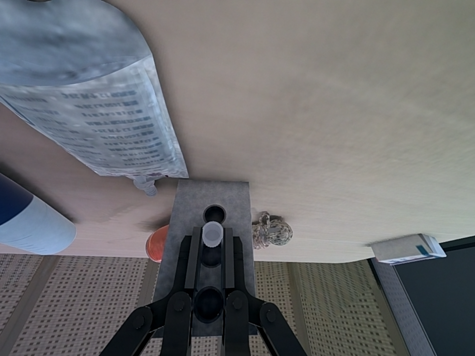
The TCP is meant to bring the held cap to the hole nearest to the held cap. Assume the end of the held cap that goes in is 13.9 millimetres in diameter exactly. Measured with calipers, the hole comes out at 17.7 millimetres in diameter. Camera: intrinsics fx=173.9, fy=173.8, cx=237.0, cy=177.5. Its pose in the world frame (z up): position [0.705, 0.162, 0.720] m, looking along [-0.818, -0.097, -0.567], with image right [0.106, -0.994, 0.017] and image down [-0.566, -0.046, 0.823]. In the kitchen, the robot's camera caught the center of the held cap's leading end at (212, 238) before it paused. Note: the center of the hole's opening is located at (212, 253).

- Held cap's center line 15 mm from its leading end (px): (212, 232)
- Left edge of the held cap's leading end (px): (203, 237)
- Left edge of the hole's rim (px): (200, 253)

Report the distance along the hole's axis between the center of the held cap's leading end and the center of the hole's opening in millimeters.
Unclear from nearly end-on: roughly 0 to 12 mm. A side view would help.
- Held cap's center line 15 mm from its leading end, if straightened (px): (211, 231)
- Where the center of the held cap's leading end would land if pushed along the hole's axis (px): (212, 241)
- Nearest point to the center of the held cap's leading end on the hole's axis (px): (211, 250)

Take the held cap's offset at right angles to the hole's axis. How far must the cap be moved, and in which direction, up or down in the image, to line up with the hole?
9.2 mm down

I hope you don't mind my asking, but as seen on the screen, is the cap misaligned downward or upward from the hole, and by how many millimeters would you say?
Upward, 9.2 mm

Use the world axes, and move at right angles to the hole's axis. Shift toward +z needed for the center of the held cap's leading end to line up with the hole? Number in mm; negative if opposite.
+9.2

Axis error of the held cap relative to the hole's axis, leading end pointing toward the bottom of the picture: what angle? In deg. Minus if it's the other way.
-2.5

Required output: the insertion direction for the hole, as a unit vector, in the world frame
[-1.00, -0.03, 0.00]

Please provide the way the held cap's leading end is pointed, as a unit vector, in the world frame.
[-1.00, 0.03, -0.04]

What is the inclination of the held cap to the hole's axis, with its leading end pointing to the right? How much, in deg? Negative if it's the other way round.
-3.4
